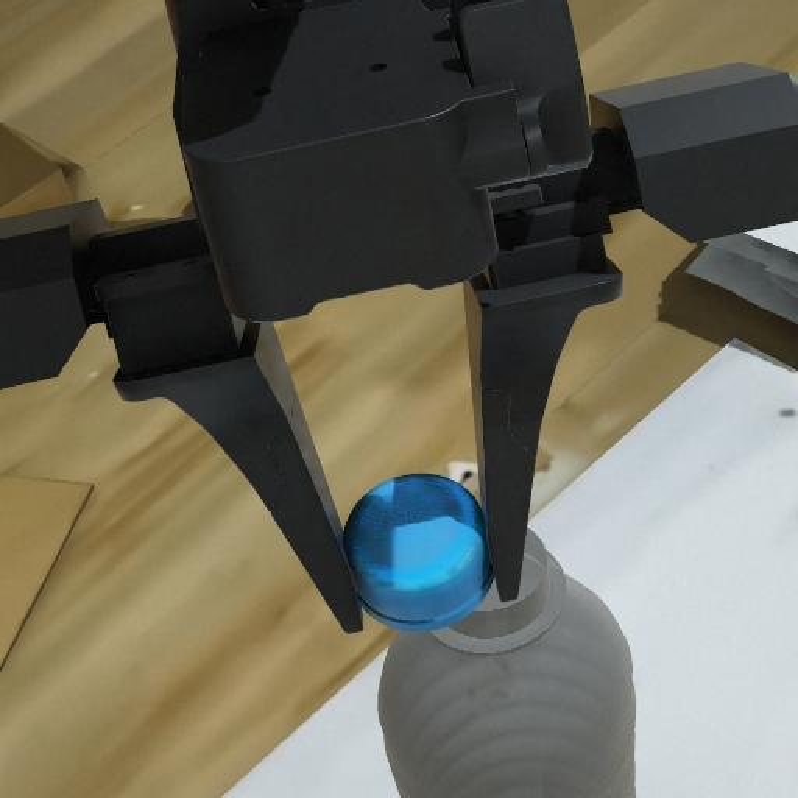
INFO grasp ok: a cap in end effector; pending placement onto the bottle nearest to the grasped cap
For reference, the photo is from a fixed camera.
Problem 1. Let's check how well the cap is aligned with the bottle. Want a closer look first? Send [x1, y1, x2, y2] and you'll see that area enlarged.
[200, 350, 630, 780]
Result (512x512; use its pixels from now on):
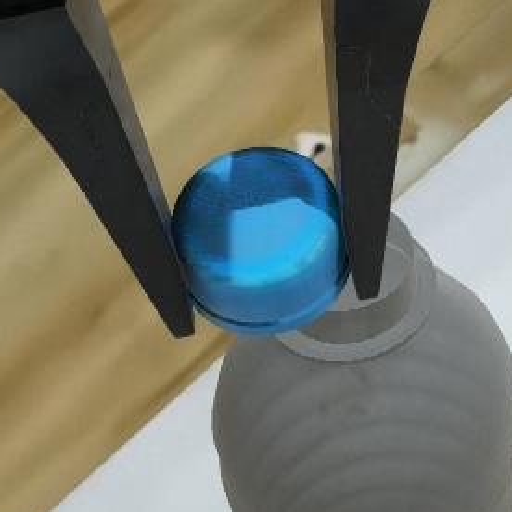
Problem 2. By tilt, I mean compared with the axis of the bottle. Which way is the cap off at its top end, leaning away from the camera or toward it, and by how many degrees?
Toward the camera, 4°
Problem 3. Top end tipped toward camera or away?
toward
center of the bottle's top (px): [344, 254]
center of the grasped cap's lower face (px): [266, 262]
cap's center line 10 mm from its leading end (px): [258, 231]
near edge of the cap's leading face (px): [281, 333]
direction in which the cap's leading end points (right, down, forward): [0.17, 0.64, 0.75]
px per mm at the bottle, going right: 5.3
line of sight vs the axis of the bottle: 39°
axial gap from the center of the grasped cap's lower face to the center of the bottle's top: 4.1 mm
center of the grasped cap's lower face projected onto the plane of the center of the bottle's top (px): [269, 276]
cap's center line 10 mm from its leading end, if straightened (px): [258, 228]
